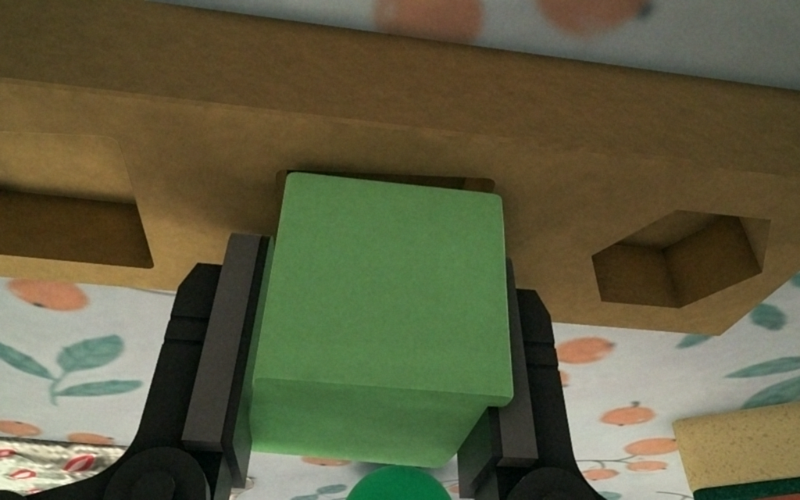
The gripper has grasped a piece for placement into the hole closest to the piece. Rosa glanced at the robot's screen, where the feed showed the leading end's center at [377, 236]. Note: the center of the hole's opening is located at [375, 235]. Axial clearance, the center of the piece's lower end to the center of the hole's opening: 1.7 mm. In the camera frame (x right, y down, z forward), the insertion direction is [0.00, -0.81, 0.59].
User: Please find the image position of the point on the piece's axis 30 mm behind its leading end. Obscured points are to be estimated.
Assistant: [371, 380]
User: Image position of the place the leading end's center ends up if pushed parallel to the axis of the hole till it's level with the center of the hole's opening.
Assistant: [377, 230]
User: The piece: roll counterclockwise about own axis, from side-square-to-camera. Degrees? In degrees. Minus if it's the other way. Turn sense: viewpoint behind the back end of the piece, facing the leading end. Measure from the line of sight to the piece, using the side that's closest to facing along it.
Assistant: -11
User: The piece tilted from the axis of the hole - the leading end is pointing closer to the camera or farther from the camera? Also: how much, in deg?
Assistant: closer, 1°
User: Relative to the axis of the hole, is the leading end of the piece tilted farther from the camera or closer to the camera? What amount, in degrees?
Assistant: closer, 1°
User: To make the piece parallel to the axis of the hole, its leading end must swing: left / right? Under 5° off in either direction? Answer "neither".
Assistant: neither
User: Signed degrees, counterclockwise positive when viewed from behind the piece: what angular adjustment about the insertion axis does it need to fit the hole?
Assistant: +5
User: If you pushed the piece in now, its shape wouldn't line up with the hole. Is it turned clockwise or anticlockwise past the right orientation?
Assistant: It's turned clockwise past it.
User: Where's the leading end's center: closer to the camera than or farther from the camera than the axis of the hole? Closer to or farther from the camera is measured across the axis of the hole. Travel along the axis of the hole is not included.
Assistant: closer
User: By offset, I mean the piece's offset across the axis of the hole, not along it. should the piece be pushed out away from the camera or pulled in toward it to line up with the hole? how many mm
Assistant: pushed out away from the camera, 1.7 mm
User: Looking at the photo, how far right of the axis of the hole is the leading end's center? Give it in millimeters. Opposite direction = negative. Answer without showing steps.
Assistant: 0.3
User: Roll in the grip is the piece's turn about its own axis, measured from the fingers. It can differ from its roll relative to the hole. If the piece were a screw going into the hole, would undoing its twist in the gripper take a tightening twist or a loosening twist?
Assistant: It would take a loosening twist of 7 degrees.
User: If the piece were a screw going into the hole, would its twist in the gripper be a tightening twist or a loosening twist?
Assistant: It would be a tightening twist of 7 degrees.
